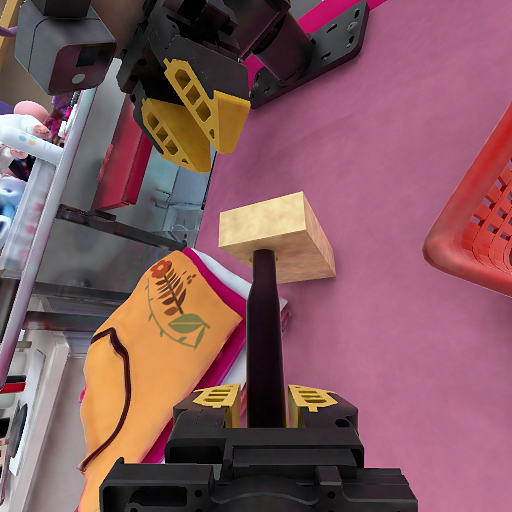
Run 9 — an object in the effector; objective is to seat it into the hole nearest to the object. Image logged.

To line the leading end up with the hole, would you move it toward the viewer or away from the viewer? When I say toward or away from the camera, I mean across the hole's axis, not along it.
Away

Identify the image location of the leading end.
(263,252)

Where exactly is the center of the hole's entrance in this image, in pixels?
(263,259)

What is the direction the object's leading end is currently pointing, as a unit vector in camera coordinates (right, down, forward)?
[0.01, -0.94, 0.35]

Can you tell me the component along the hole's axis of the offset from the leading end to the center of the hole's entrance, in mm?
0.3 mm

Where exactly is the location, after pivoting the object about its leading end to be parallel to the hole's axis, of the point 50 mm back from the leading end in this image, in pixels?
(265,319)

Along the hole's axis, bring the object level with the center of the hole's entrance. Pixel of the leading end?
(263,252)
